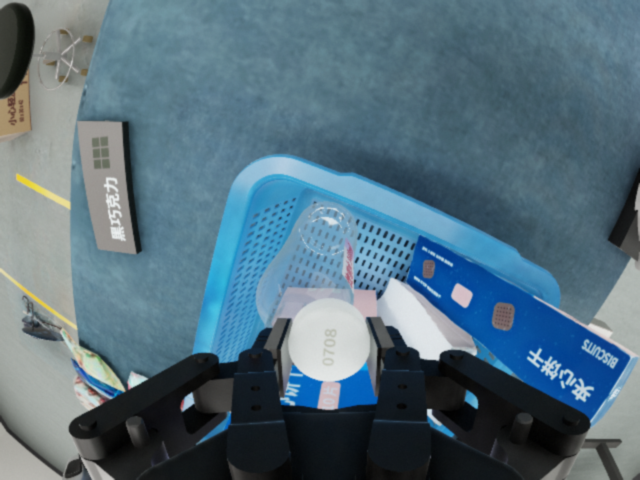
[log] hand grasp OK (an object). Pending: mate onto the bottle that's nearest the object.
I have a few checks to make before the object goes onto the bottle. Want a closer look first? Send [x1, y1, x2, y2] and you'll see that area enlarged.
[190, 180, 450, 440]
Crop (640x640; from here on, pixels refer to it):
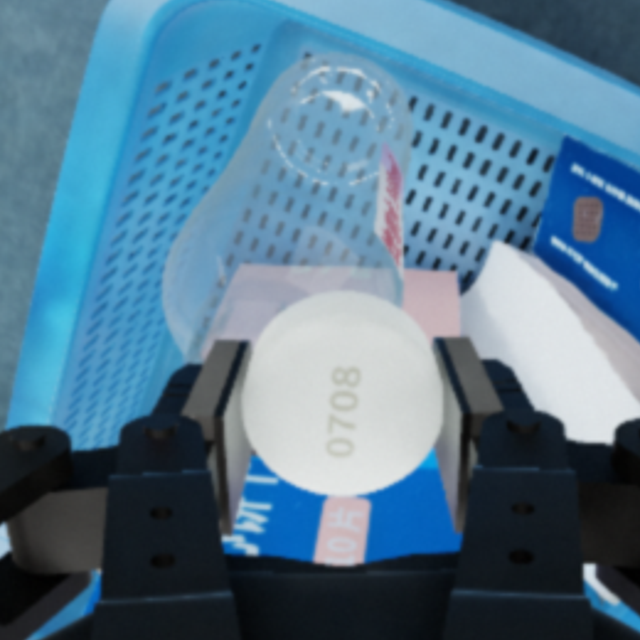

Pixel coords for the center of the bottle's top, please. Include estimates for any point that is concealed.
[251, 388]

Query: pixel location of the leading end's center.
[342, 376]

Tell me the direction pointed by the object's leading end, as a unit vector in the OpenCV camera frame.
[0.02, -0.12, 0.99]

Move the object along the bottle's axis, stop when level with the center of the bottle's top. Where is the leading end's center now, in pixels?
[345, 361]

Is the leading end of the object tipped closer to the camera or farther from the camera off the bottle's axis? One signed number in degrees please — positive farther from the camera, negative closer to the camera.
15.0

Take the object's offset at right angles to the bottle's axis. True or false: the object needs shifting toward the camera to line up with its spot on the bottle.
False

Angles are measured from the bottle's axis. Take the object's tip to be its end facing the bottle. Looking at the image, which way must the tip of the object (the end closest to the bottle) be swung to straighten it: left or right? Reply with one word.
right
